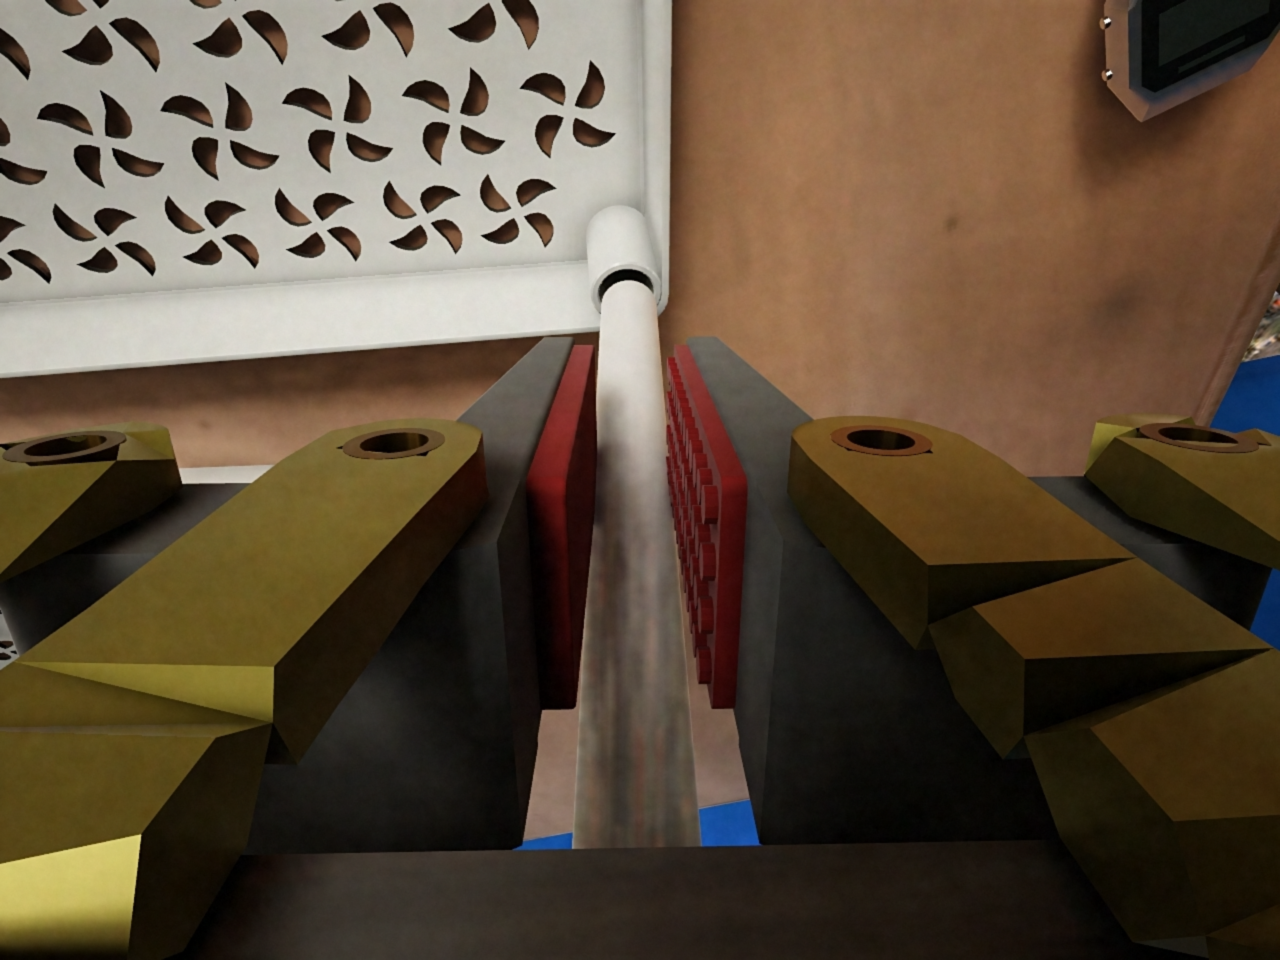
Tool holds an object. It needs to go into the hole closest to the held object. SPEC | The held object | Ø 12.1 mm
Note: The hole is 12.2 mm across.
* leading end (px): (628, 306)
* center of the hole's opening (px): (626, 294)
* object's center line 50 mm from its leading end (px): (630, 436)
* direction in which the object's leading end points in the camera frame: [-0.02, -0.63, 0.78]
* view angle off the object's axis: 25°
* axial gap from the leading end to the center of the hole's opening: 3.8 mm
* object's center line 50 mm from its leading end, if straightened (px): (652, 476)
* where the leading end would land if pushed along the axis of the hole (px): (627, 295)

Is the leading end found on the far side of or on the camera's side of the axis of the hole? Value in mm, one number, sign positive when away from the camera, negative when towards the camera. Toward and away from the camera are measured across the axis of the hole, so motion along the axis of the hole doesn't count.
0.5

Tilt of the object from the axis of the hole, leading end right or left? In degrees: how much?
right, 3°

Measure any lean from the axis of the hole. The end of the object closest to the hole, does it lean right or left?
It leans right.

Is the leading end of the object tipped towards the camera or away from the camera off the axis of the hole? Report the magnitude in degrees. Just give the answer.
away, 11°
